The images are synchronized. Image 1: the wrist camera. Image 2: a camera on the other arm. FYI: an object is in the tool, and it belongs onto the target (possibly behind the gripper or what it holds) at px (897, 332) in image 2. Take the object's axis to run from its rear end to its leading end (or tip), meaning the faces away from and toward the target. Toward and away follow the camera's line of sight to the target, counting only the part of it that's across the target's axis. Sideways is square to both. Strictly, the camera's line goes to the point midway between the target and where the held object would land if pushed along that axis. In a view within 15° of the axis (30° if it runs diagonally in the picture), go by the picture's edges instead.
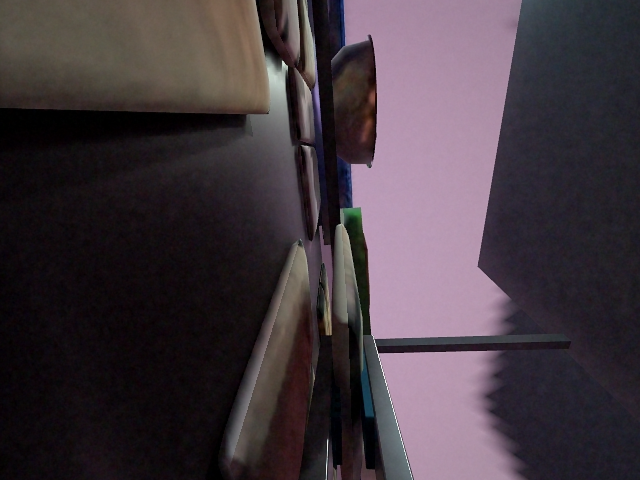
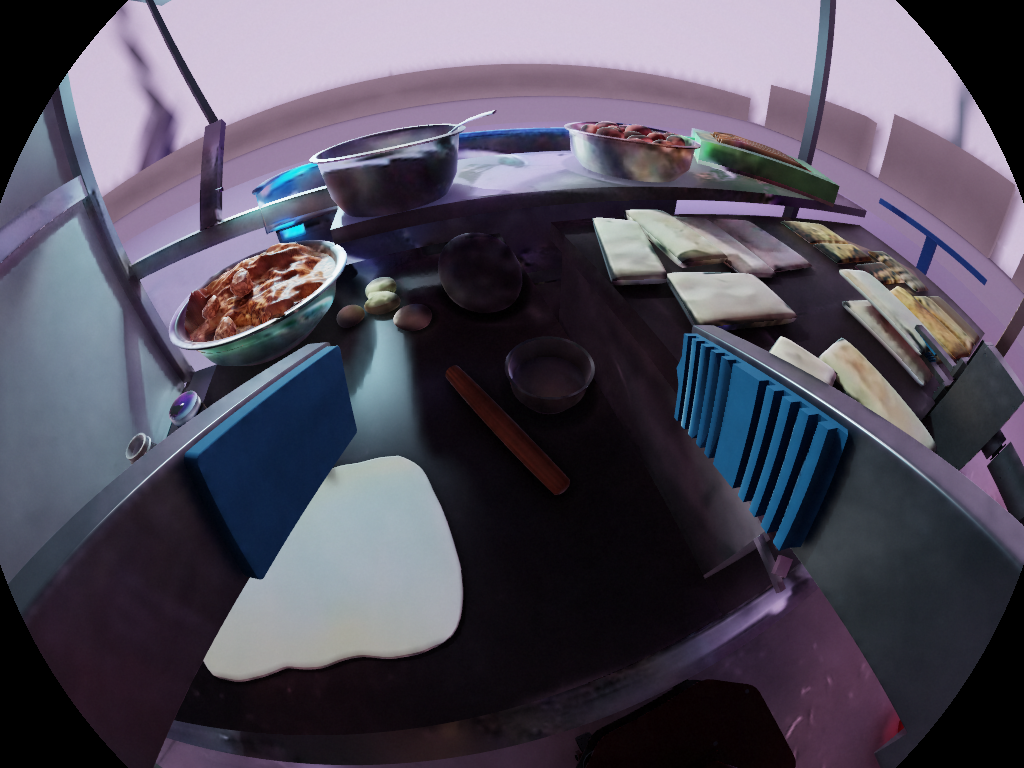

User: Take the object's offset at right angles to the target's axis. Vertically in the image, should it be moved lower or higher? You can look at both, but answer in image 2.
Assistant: Lower
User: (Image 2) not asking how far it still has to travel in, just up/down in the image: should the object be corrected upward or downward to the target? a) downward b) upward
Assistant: a
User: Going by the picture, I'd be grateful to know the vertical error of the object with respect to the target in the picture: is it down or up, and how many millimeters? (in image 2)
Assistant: Up, 27.3 mm
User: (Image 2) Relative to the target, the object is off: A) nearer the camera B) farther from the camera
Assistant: A
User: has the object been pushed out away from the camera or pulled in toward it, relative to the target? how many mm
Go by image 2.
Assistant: pulled in toward the camera, 13.8 mm
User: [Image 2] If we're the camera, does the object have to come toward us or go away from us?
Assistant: away from us
